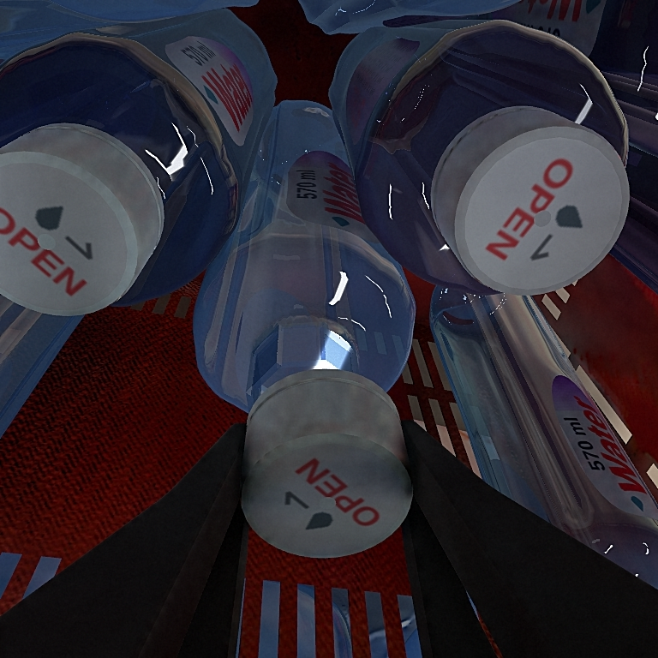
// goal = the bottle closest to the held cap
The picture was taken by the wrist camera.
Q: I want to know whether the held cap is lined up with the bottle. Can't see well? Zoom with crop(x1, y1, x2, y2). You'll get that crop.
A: crop(160, 300, 440, 580)
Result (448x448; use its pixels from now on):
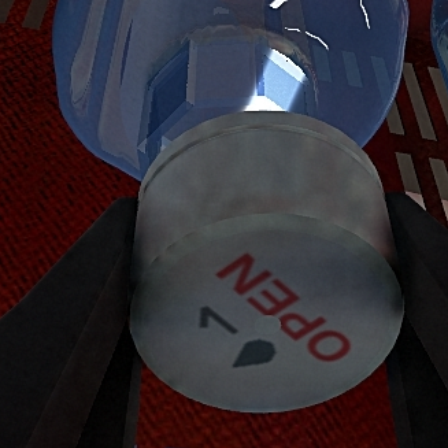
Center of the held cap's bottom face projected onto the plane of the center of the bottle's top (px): (259,172)

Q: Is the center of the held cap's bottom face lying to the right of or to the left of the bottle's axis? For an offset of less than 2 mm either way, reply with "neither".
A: Right
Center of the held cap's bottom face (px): (261,211)

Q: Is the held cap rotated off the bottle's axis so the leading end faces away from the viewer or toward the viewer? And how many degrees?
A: Away, 2 degrees

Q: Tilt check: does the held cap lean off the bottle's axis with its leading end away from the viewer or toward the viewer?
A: Away

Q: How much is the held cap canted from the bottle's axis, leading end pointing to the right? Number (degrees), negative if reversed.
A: 0
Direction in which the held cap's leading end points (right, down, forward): [-0.05, -0.48, 0.87]
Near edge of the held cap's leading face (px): (259,107)
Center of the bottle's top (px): (231,171)
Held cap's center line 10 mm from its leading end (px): (264,264)
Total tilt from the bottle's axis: 2 degrees
